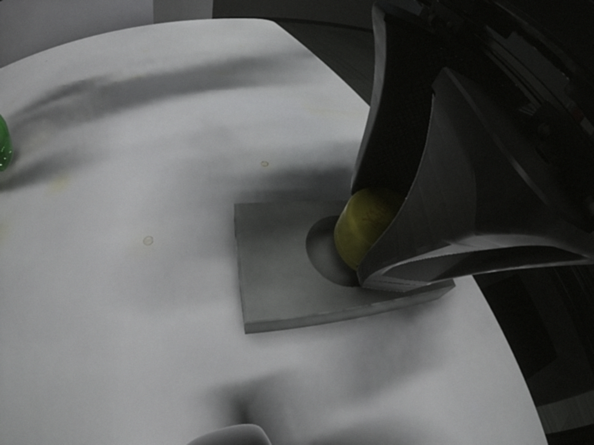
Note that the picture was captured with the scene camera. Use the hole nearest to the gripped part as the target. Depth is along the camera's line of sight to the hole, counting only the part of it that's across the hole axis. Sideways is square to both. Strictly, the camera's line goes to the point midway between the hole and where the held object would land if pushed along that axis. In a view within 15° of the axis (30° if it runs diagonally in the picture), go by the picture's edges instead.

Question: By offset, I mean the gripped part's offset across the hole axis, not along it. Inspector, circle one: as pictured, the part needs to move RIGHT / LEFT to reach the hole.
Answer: Left
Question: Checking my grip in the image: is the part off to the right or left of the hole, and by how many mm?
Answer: Right, 6.7 mm
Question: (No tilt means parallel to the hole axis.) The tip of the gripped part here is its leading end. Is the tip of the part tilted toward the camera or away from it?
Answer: away
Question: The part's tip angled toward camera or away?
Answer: away
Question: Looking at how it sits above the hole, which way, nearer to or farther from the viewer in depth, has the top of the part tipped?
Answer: Toward the viewer
